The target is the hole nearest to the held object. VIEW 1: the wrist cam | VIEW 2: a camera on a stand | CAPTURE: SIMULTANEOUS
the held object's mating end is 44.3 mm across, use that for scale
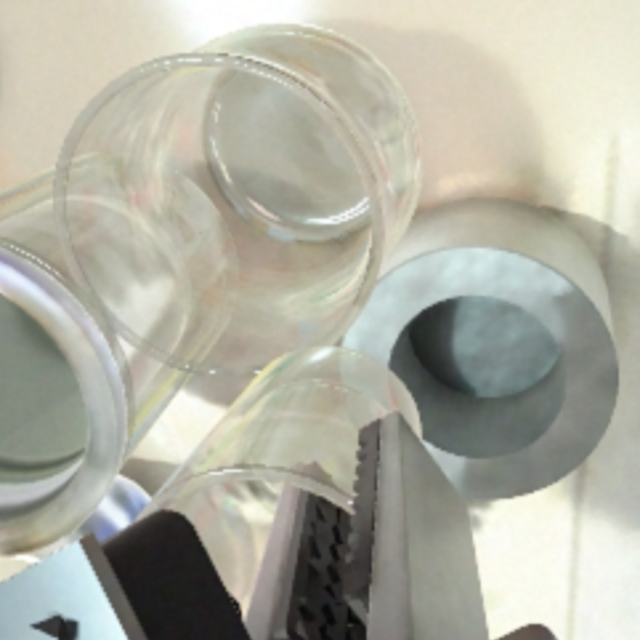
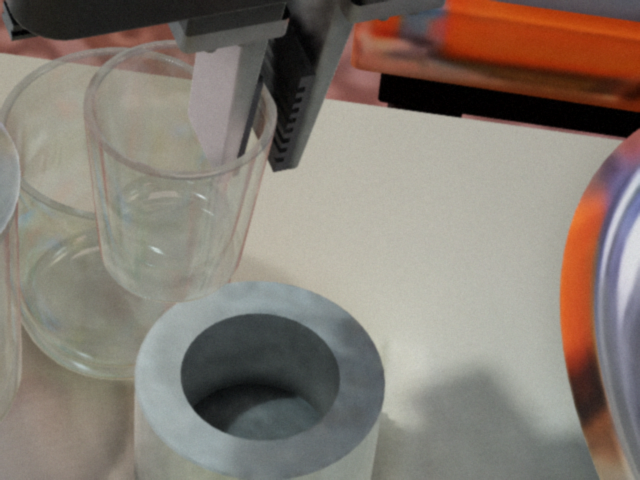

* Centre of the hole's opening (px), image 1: [476, 379]
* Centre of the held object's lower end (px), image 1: [332, 424]
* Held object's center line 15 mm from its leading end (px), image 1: [318, 462]
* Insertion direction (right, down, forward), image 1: [0.10, -0.29, 0.95]
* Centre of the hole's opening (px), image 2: [260, 375]
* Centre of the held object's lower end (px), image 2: [170, 250]
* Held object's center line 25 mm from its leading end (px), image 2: [174, 188]
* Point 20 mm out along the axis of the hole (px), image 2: [264, 331]
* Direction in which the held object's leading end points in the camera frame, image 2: [-0.10, 0.65, 0.75]
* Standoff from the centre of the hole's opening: 39.2 mm
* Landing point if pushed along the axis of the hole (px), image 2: [168, 340]
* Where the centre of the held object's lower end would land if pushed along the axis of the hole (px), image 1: [366, 347]

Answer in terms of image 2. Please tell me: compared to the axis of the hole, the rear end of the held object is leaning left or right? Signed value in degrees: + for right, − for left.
+2

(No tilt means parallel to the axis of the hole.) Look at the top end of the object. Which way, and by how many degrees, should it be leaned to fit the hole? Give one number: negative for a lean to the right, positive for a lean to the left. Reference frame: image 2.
+2°

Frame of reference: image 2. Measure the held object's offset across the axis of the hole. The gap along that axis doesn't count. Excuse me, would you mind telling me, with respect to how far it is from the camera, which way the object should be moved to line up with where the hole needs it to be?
Nearer the camera

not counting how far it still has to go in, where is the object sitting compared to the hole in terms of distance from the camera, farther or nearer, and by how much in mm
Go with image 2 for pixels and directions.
farther, 10.6 mm

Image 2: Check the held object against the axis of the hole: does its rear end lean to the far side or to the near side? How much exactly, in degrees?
1° to the near side

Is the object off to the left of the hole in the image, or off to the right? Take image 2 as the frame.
It's off to the left.

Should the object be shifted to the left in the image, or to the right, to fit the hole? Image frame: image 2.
It should be shifted to the right.

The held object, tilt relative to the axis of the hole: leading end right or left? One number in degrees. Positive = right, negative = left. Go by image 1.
-2

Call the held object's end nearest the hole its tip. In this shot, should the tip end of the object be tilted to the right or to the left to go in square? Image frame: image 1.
It should be tilted to the right.
